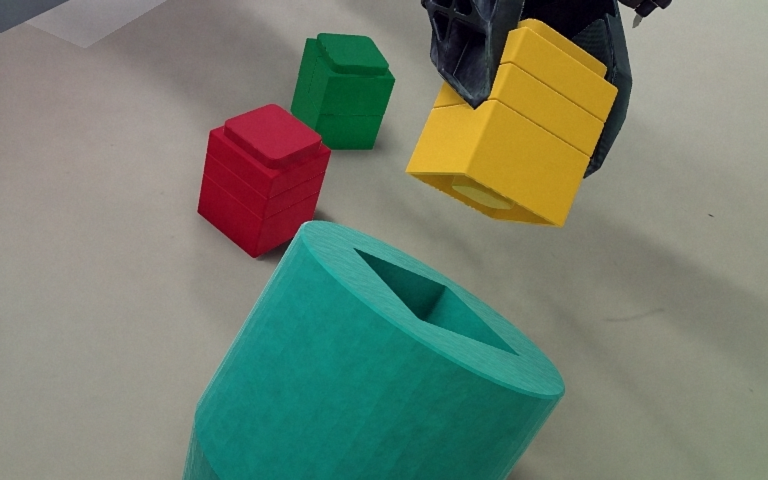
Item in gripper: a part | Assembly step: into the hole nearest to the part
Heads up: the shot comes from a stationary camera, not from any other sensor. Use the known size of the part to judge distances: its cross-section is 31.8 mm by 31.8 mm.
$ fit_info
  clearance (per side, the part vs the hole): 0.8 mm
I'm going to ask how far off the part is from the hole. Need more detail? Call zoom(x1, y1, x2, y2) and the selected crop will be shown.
zoom(280, 0, 700, 420)
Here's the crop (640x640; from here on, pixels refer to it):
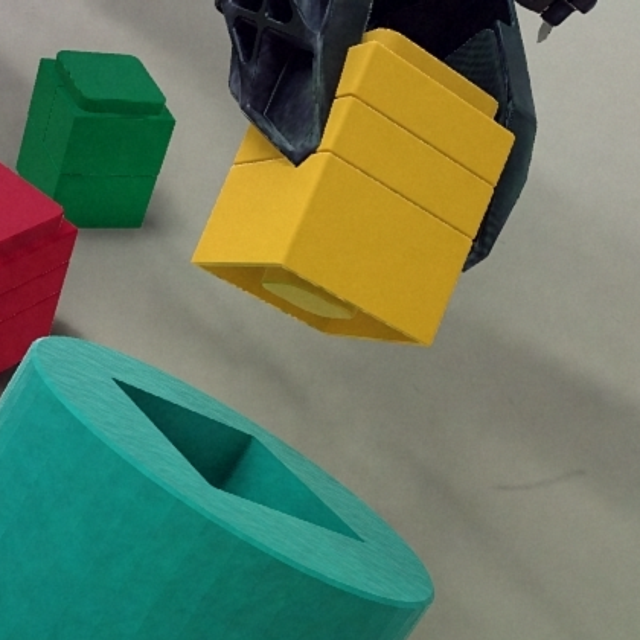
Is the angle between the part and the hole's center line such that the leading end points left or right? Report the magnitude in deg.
Right, 10 degrees
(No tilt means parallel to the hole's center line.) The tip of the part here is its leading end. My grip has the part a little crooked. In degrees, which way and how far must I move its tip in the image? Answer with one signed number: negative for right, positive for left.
10°
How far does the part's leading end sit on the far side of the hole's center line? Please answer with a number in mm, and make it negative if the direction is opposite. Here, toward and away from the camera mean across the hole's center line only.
23
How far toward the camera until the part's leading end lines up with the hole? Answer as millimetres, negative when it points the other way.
23
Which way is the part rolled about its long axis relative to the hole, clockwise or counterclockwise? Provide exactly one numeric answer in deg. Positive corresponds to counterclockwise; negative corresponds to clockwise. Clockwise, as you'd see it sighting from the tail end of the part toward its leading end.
-13
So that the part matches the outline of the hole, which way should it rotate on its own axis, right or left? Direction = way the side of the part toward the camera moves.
Right
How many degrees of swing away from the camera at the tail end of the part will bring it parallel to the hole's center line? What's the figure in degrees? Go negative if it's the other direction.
-15
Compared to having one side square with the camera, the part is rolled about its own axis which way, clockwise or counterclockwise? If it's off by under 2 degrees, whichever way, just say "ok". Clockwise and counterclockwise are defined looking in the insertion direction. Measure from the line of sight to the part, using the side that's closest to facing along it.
Counterclockwise
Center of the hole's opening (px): (236, 458)
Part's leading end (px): (305, 303)
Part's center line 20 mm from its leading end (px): (350, 196)
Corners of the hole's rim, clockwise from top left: (109, 375), (255, 436), (367, 543), (211, 486)
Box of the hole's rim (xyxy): [109, 375, 367, 543]
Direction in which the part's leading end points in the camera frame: [-0.39, 0.91, -0.09]
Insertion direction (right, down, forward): [-0.51, 0.84, 0.18]
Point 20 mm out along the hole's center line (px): (305, 349)
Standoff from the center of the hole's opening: 24 mm
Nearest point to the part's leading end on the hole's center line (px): (321, 325)
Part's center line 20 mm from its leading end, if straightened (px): (370, 201)
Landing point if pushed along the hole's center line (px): (230, 422)
